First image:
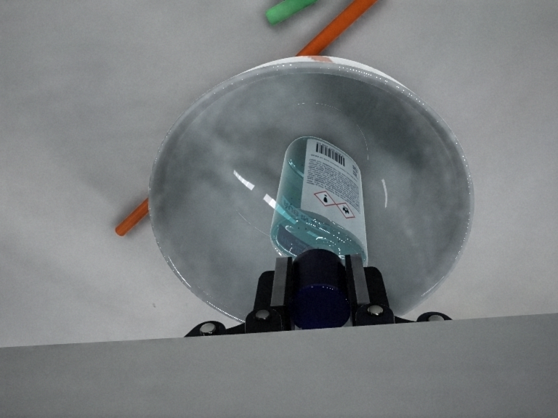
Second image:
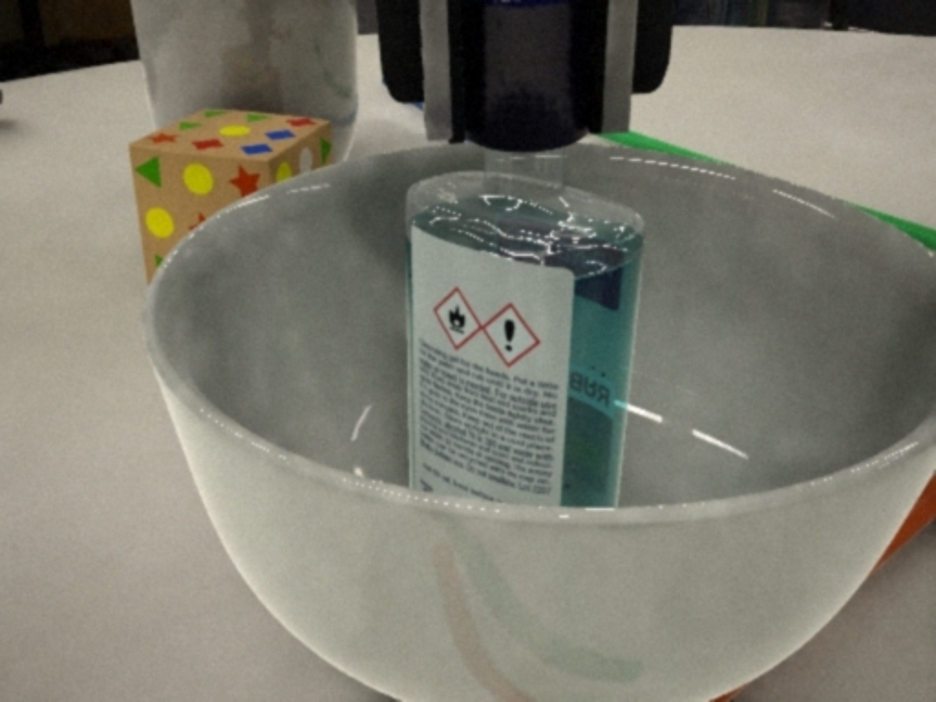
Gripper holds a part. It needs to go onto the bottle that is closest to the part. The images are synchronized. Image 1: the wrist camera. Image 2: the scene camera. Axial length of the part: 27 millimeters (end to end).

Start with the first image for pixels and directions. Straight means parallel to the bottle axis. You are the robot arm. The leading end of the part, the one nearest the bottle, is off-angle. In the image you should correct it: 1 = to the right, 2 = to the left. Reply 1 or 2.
1
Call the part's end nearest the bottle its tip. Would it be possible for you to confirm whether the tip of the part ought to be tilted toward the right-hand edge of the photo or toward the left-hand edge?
It ought to be tilted toward the right-hand edge.
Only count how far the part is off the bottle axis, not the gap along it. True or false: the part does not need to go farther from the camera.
False
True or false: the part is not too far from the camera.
True
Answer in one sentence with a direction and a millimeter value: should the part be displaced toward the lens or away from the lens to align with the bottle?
It should be displaced 1.8 mm away from the lens.
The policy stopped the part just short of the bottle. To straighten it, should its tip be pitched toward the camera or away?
Its tip should be pitched toward the camera.
